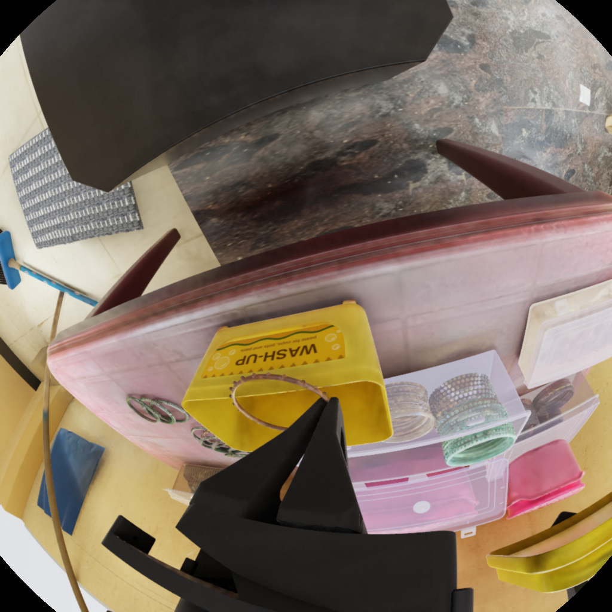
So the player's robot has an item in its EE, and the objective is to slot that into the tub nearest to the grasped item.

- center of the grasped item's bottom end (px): [282, 405]
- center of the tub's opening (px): [289, 427]
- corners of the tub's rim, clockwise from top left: [176, 400], [381, 375], [392, 438], [237, 451]
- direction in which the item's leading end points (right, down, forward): [0.15, -0.61, 0.78]
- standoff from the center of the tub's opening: 4 mm
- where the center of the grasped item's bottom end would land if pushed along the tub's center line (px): [283, 399]
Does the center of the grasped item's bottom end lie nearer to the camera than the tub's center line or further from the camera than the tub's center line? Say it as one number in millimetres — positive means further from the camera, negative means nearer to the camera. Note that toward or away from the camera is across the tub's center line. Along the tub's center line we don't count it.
-34
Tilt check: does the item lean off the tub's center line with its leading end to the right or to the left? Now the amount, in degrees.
right, 5.9°
